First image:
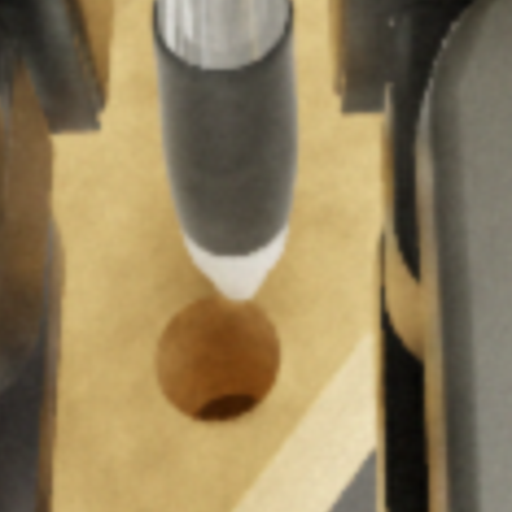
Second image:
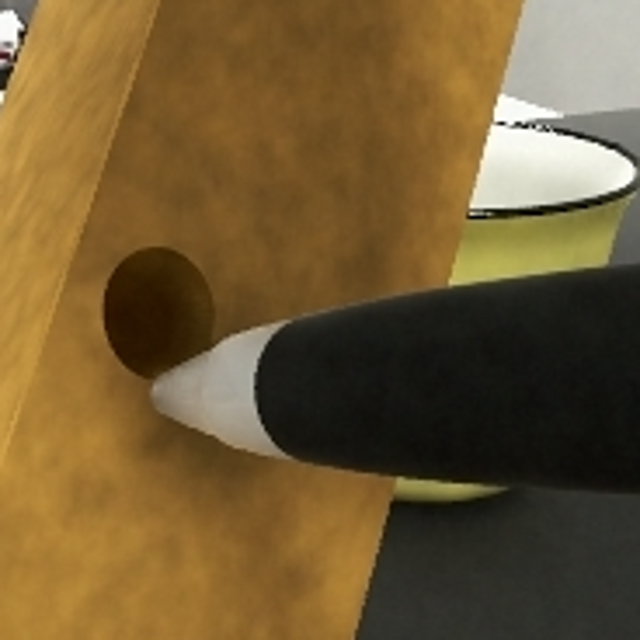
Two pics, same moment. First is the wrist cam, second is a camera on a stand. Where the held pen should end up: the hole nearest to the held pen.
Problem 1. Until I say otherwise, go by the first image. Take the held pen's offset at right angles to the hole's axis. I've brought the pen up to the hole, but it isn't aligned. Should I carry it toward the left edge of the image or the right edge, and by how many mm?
The left edge, 3 mm

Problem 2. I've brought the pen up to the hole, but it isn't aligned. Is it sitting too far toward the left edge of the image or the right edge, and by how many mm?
The right edge, 3 mm

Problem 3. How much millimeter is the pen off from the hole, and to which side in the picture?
3 mm to the right

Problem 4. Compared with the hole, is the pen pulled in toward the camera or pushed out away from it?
Pushed out
